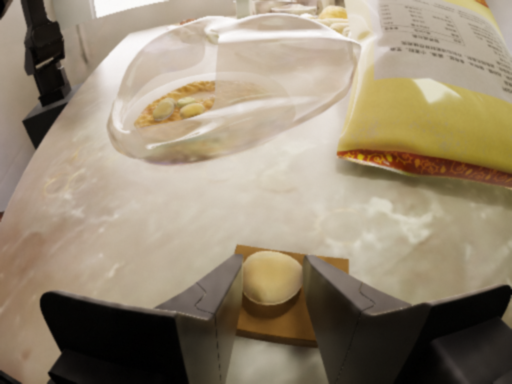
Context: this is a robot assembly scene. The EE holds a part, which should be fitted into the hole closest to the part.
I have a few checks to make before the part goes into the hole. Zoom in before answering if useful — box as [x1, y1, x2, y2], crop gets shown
[180, 230, 320, 370]
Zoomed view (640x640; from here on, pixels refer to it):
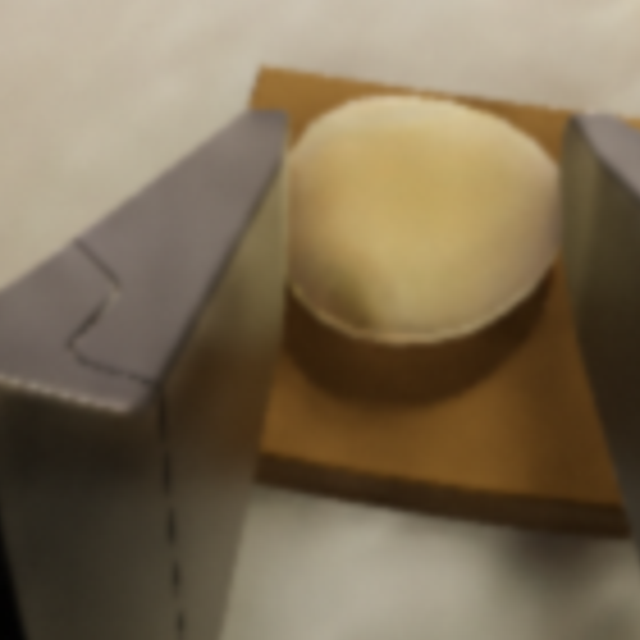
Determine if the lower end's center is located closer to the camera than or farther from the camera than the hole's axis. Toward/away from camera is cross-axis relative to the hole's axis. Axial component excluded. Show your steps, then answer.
Lower end at [415, 239], hole at [408, 278]
Gap along the axis ≈ 15.1 mm
Pushed straight in, it lands at [412, 300]
Its miss has a component of 21.9 px closer to the camera
Scale that way ≈ 8.3 px/mm
Offset = 21.9 / 8.3 = 2.6 mm
Answer: Closer
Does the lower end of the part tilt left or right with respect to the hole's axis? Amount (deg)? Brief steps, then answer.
Lower end at [415, 239]
10 mm back along its center line: [423, 174]
If it were straight, that would be at [418, 189]
The difference has a component of 4.2 px right
At about 11.16 px/mm, that's 4.2 / 11.16 = 0.4 mm
Its tail end leans asin(0.4 / 10) = 2° that way, so its lower end points left
Answer: 2° left
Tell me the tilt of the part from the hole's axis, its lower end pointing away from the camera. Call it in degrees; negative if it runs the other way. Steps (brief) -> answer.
Lower end at [415, 239]
10 mm back along its center line: [423, 174]
If it were straight, that would be at [418, 189]
The difference has a component of 16.0 px farther from the camera
At about 9.6 px/mm, that's 16.0 / 9.6 = 1.7 mm
Its tail end leans asin(1.7 / 10) = 10° that way, so its lower end points closer to the camera
Answer: -10
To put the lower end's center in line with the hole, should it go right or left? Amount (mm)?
0.6 mm left
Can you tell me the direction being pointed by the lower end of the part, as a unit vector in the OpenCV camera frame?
[-0.03, 0.83, 0.56]
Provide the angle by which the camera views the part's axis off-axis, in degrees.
36
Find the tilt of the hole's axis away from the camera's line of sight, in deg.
25
